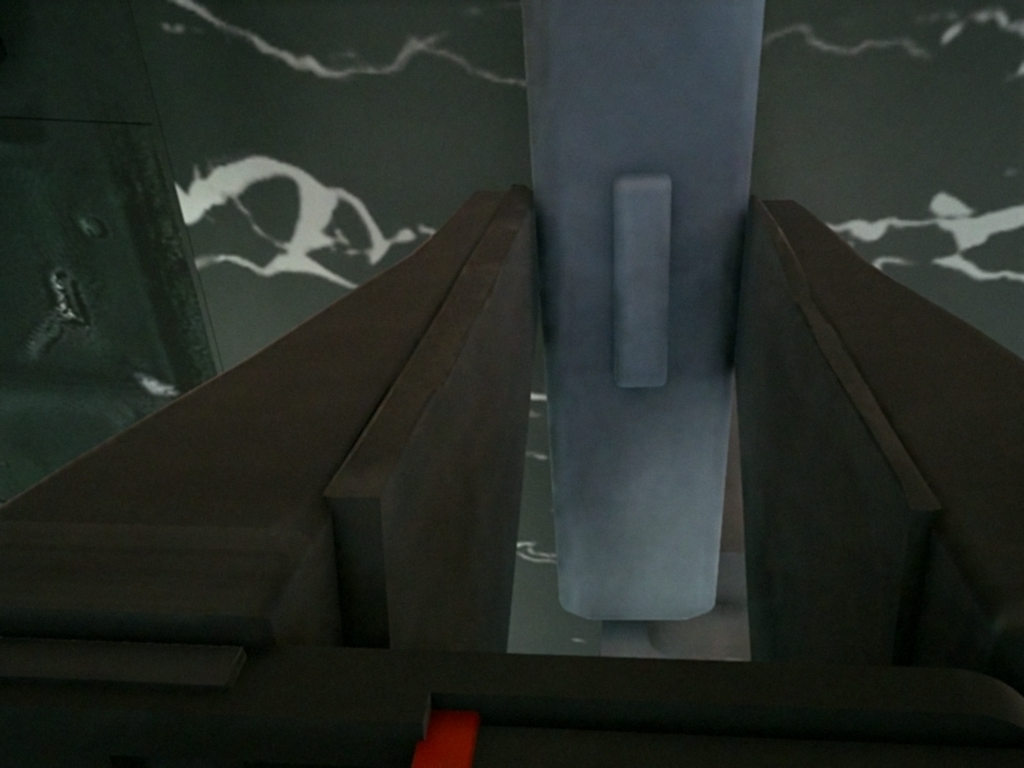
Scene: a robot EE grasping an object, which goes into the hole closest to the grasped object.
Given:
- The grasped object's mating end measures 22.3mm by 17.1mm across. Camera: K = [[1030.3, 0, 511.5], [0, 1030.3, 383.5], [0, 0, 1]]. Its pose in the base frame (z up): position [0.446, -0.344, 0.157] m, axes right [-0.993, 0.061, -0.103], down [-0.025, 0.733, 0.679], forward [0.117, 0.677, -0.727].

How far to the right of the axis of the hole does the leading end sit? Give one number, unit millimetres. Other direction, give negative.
-14

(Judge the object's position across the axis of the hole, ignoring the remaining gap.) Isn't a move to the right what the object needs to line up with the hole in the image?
Yes

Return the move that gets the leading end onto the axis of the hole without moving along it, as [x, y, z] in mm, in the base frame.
[-13.8, 0.0, -0.1]

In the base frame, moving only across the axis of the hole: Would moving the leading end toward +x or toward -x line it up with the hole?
-x

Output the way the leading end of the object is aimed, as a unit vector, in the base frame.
[-0.02, 0.98, 0.17]

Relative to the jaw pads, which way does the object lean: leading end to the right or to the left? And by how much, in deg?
Right, 1 degree

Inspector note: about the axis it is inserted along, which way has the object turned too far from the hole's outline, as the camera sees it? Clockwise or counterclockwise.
counterclockwise

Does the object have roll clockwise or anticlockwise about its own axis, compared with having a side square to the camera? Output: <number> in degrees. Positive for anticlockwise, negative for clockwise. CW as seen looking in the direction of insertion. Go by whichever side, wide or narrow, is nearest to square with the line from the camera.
3

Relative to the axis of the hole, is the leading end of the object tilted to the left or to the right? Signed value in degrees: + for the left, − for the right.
-2

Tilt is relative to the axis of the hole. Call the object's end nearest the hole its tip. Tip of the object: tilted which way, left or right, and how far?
2° to the right

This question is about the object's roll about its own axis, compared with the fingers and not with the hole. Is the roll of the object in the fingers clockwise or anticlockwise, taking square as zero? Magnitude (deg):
Anticlockwise, 2 degrees

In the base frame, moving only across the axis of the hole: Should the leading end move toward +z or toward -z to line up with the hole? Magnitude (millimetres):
0 mm

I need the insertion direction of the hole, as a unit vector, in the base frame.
[0.00, 1.00, 0.00]

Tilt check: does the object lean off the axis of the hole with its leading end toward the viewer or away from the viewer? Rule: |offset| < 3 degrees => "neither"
Toward

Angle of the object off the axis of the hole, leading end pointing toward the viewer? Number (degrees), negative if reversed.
10
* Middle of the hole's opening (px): (727,602)
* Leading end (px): (635,586)
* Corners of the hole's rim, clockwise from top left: (646,549), (803,554), (818,661), (647,654)
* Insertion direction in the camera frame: [0.06, 0.73, 0.68]
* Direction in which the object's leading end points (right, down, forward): [0.06, 0.84, 0.54]
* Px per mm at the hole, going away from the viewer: 5.5
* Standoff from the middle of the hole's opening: 3 mm
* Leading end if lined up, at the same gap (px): (729,590)
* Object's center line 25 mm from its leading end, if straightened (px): (638,473)
